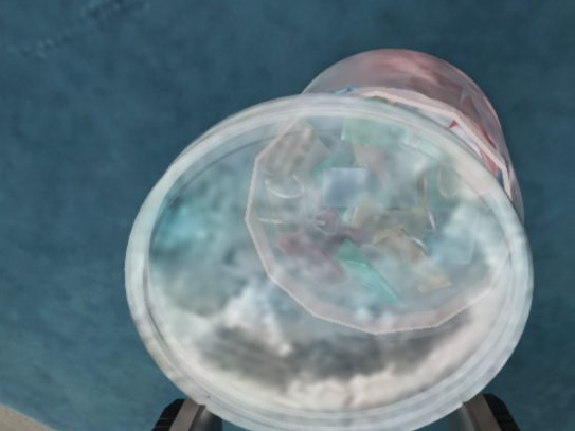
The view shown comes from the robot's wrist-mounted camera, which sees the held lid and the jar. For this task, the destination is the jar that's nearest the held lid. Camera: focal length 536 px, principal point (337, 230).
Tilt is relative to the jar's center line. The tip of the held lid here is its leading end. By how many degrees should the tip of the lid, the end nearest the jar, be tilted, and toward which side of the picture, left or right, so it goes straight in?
9° to the right

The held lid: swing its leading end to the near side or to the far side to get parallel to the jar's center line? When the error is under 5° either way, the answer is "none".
none

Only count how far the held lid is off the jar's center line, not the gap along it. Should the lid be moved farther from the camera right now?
Yes

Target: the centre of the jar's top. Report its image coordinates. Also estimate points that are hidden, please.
(375, 227)

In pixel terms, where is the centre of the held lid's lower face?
(330, 279)

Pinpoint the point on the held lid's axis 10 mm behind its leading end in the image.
(329, 302)

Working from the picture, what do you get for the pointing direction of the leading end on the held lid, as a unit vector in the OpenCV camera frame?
[0.01, -0.48, 0.88]

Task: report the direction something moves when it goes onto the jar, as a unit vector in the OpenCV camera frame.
[0.17, -0.48, 0.86]

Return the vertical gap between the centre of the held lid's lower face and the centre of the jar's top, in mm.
43

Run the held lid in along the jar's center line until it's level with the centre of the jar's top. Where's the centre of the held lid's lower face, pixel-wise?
(352, 209)
